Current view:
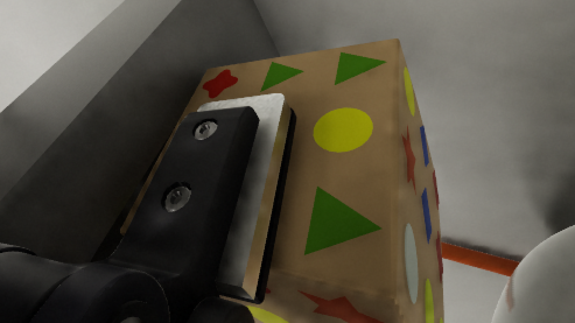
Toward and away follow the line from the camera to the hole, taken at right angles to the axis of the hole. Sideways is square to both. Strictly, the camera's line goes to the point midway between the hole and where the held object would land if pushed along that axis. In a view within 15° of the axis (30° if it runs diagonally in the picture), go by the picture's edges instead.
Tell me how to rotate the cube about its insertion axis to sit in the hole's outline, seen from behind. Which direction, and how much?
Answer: Clockwise, 2.3 degrees

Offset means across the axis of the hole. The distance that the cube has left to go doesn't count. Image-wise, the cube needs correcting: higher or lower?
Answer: Lower

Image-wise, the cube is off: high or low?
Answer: High
